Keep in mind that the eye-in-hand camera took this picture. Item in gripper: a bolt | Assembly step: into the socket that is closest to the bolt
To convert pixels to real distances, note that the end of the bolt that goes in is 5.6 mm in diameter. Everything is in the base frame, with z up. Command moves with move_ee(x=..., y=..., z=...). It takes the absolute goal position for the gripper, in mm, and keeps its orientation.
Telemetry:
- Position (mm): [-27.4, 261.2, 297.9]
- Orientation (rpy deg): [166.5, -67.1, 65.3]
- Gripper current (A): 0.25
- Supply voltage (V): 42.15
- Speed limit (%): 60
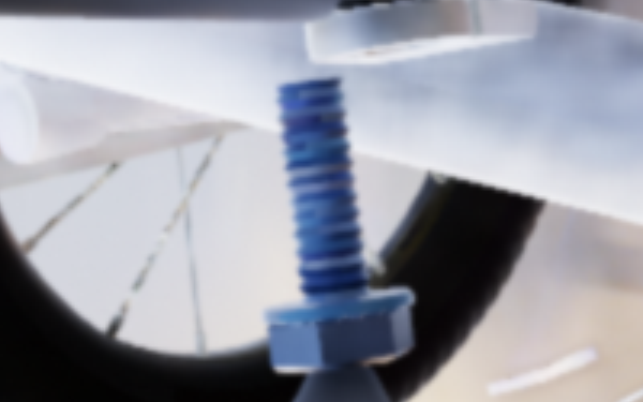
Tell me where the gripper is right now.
[-27.4, 261.2, 297.9]
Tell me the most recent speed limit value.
60%
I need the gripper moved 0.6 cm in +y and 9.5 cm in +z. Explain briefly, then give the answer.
Now at [-27.4, 261.2, 297.9]
Move by [0.0, 6.0, 95.0]
x: -27.4 + 0.0 = -27.4
y: 261.2 + 6.0 = 267.2
z: 297.9 + 95.0 = 392.9
Answer: move_ee(x=-27.4, y=267.2, z=392.9)
